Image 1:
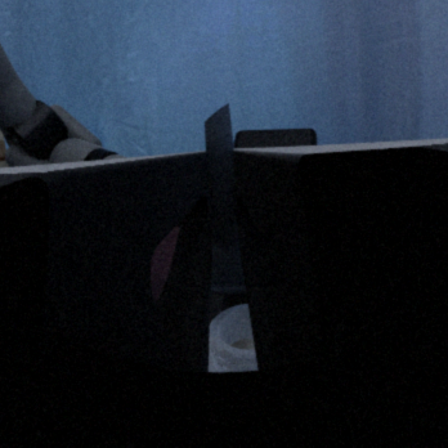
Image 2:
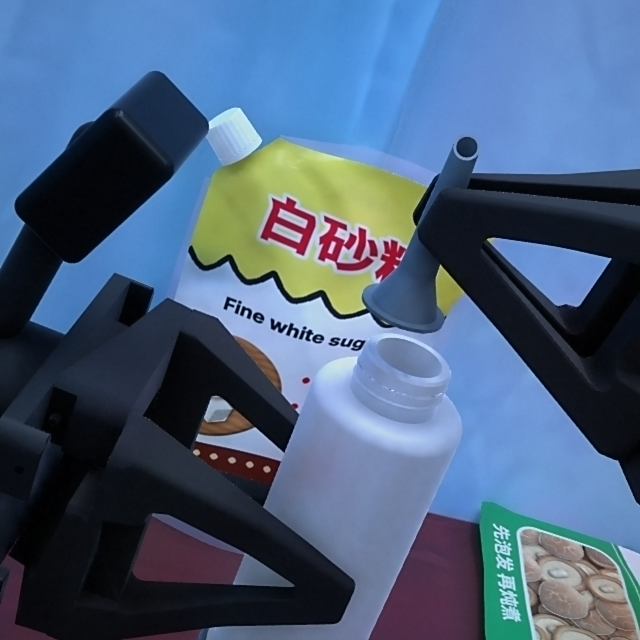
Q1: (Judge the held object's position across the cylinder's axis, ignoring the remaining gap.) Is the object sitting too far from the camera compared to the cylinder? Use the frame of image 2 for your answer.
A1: No
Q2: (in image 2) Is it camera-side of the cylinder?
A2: Yes.
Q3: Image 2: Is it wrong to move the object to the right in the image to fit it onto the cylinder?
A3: No
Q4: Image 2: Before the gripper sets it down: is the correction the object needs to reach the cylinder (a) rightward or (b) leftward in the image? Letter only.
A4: a
